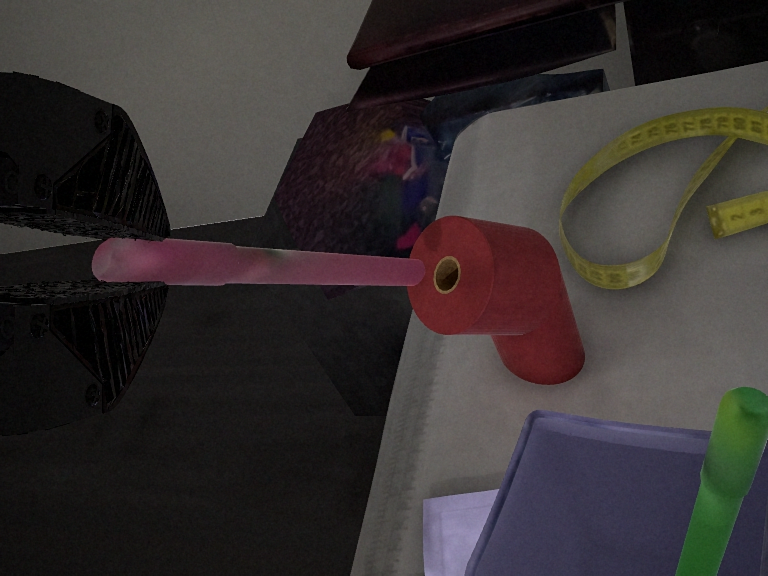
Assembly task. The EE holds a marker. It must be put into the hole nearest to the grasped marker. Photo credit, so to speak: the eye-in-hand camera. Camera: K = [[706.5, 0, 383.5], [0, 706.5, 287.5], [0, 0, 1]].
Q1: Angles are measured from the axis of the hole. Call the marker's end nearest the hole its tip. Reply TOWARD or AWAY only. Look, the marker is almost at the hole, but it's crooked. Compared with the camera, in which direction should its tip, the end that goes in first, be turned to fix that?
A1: TOWARD
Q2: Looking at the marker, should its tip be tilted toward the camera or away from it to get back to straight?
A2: toward
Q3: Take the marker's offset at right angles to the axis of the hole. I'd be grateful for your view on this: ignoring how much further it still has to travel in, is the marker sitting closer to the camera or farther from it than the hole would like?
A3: farther
